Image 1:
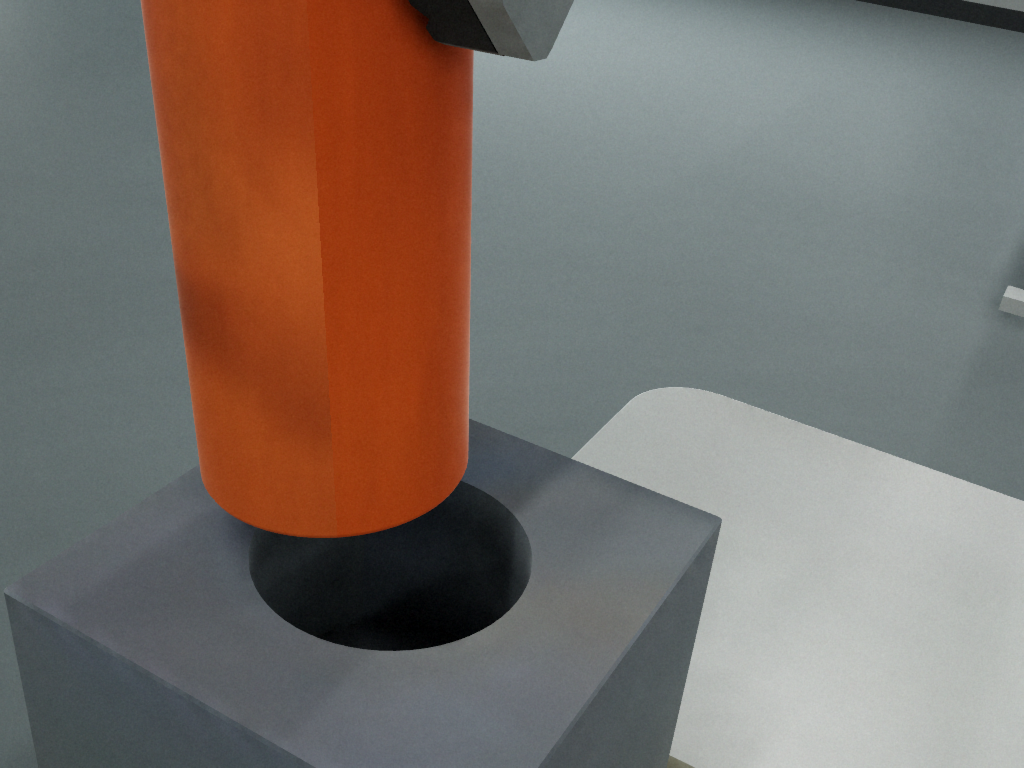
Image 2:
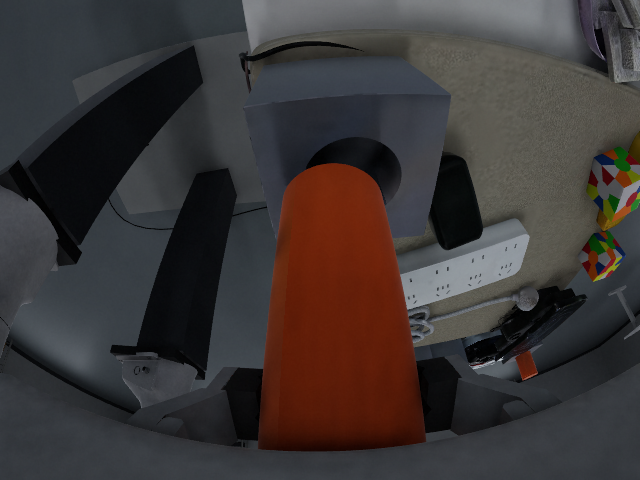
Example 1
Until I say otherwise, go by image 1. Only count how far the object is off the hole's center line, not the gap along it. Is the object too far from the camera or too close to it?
Too far from the camera, by 6.0 mm.
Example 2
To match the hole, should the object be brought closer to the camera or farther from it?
Closer
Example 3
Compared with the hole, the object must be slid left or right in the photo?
Right
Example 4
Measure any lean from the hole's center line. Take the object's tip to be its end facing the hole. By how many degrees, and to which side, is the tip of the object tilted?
3° to the right
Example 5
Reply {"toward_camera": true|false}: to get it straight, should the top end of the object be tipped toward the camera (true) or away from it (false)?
{"toward_camera": true}
